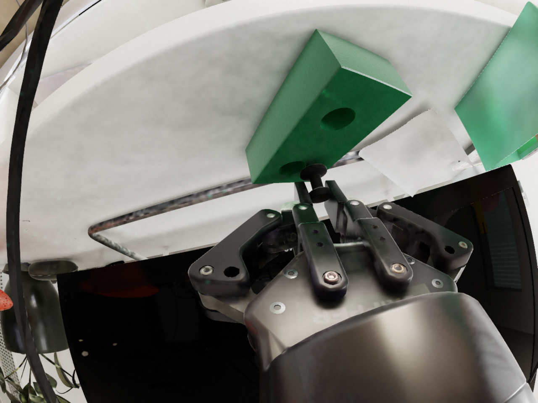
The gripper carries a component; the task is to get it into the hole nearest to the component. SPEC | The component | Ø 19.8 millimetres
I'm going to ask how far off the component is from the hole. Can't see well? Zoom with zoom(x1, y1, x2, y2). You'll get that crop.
zoom(240, 140, 360, 260)
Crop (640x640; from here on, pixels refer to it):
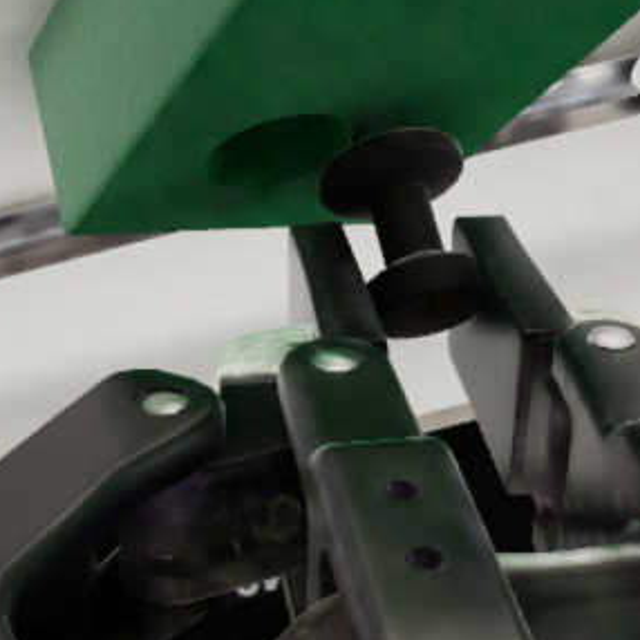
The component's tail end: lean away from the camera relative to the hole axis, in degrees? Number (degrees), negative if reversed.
-4
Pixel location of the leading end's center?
(387, 164)
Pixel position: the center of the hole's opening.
(278, 152)
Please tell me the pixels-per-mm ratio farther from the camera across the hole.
3.1
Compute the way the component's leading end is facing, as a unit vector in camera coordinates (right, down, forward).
[-0.18, -0.91, 0.37]
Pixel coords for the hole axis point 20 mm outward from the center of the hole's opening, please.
(317, 291)
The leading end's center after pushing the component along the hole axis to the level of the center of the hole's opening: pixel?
(377, 132)
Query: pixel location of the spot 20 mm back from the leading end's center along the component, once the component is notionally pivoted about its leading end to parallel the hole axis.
(430, 303)
